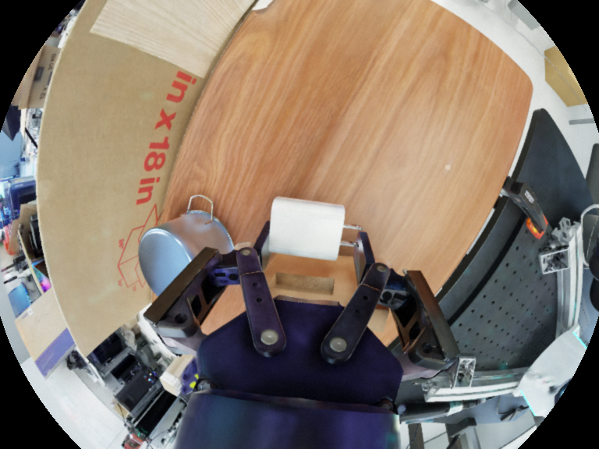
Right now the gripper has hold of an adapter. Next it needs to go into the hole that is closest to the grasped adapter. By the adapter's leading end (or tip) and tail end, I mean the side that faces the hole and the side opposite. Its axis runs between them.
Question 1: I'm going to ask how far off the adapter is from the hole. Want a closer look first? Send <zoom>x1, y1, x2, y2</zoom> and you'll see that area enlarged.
<zoom>230, 180, 370, 320</zoom>
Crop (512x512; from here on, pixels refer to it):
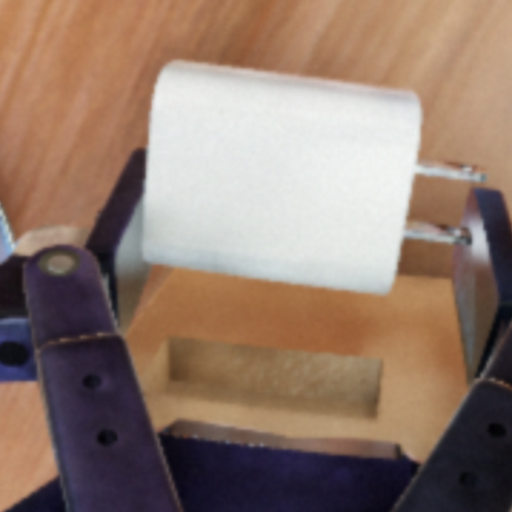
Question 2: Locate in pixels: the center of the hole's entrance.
[263, 375]
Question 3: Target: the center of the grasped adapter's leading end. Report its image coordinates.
[266, 269]
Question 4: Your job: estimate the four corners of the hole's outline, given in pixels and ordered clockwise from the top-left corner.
[167, 335], [384, 358], [378, 420], [132, 390]
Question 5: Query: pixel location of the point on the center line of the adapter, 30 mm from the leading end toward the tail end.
[285, 123]
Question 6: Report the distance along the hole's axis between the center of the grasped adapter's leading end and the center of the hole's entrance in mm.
23.4 mm
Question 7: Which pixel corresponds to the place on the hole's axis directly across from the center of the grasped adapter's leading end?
[267, 273]
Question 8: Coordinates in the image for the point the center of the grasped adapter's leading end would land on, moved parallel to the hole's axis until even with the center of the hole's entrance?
[263, 370]
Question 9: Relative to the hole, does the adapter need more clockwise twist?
Yes.
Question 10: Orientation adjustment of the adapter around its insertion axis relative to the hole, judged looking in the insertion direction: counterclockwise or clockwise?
clockwise
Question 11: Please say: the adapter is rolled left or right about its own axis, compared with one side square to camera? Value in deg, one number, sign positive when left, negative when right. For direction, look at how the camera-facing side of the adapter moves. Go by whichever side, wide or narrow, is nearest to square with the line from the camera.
1
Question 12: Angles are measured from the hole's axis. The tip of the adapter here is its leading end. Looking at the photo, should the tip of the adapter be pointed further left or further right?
It should be pointed further right.
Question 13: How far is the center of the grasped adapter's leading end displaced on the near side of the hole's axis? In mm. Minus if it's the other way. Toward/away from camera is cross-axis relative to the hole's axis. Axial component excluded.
-2.0
